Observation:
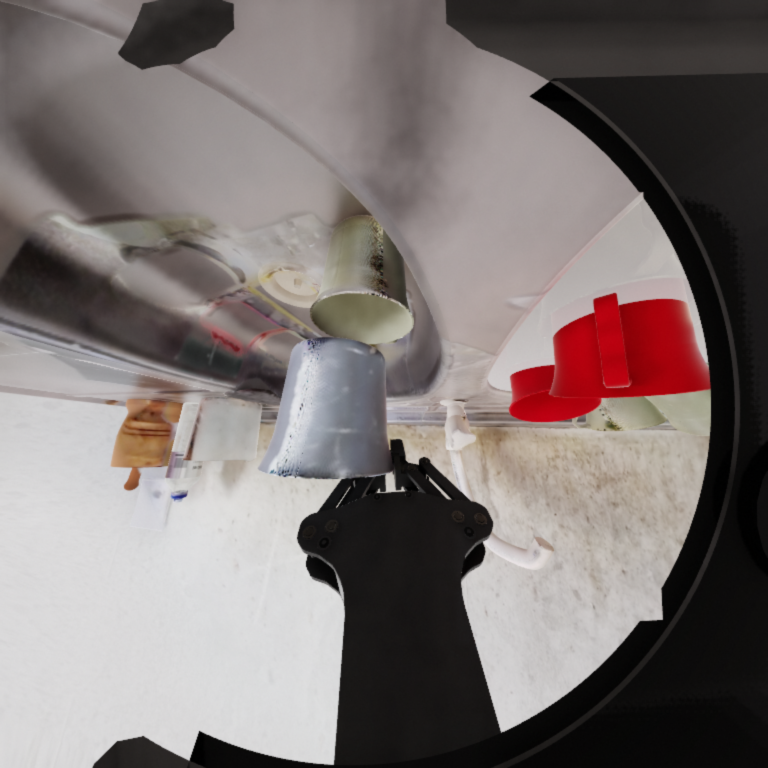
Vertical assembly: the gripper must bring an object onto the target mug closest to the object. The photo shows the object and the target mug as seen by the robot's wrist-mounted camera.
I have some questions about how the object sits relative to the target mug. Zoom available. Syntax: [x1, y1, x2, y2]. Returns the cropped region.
[50, 130, 440, 520]
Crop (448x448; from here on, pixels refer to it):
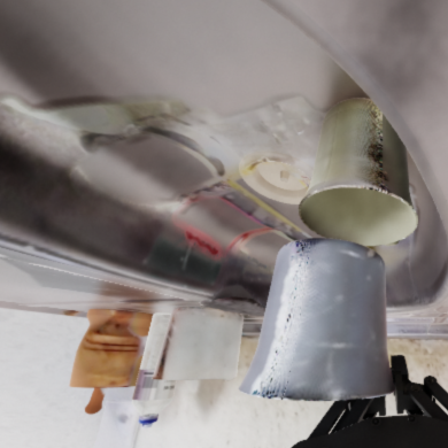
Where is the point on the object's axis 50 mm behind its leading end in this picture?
(328, 329)
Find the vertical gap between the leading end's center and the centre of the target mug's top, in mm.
32.5 mm
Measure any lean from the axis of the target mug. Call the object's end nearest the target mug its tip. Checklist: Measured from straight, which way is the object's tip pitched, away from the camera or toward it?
The tip is pitched 1.9° toward the camera.
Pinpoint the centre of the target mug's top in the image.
(359, 222)
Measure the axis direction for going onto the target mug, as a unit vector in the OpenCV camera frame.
[0.03, -0.97, 0.24]
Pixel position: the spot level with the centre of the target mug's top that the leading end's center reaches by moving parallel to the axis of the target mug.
(337, 211)
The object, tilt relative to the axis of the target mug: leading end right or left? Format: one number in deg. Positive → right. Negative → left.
-0.2
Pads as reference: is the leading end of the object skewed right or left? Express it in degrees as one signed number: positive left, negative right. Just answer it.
-6.4
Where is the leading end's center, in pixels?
(334, 254)
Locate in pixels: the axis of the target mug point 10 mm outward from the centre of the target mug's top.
(358, 234)
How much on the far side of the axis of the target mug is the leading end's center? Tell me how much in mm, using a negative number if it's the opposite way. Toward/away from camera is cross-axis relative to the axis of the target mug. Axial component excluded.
-12.6
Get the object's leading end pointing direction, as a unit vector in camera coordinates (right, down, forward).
[0.03, -0.98, 0.21]
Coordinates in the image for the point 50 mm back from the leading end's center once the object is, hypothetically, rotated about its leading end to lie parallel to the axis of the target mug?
(327, 329)
